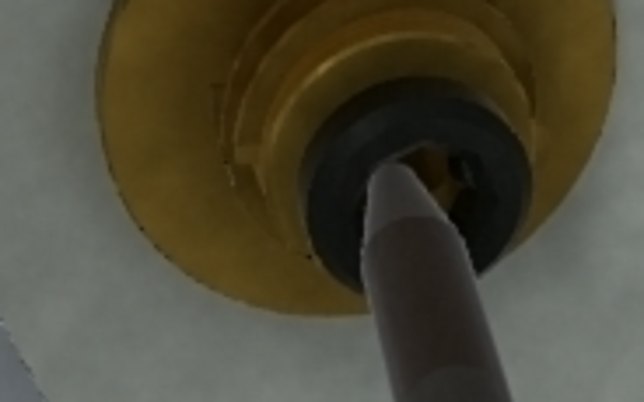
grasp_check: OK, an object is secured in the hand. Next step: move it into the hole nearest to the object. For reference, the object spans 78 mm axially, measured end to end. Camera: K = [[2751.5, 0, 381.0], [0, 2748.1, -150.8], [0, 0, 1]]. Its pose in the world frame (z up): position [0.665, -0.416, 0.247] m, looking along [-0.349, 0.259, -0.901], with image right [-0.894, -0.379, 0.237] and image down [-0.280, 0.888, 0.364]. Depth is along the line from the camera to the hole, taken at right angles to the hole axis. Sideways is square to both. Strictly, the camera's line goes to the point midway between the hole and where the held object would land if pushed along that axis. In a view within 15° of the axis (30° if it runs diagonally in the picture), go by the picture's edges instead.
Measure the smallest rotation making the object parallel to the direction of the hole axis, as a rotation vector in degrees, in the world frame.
[5, -4, 0]
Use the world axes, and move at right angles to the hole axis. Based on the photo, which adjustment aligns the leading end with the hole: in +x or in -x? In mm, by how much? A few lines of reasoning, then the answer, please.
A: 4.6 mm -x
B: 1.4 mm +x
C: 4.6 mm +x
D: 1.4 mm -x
Move right ≈ 1.2 mm, along [-0.68, -0.73, 0.00]
Move away from the camera ≈ 5.2 mm, along [-0.73, 0.68, 0.00]
x: 1.2 × -0.68 + 5.2 × -0.73 = -4.6 mm
So: A
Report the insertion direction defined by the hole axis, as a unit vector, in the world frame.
[0.00, 0.00, -1.00]
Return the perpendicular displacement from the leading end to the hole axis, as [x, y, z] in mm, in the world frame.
[-4.6, 2.6, 0.0]
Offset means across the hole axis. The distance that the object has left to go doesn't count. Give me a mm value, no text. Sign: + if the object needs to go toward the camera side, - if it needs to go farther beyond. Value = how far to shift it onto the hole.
-5.2
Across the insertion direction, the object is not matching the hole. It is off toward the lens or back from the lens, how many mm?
Toward the lens, 5.2 mm.
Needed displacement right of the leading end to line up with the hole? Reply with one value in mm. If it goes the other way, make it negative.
+1.2
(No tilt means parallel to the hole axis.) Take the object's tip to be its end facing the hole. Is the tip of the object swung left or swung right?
It's swung right.
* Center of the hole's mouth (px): (424, 208)
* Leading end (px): (391, 180)
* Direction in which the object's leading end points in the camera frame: [-0.14, -0.42, 0.90]
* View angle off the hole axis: 33°
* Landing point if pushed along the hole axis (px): (383, 164)
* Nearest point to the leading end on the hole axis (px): (432, 224)
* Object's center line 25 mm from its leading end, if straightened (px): (481, 357)
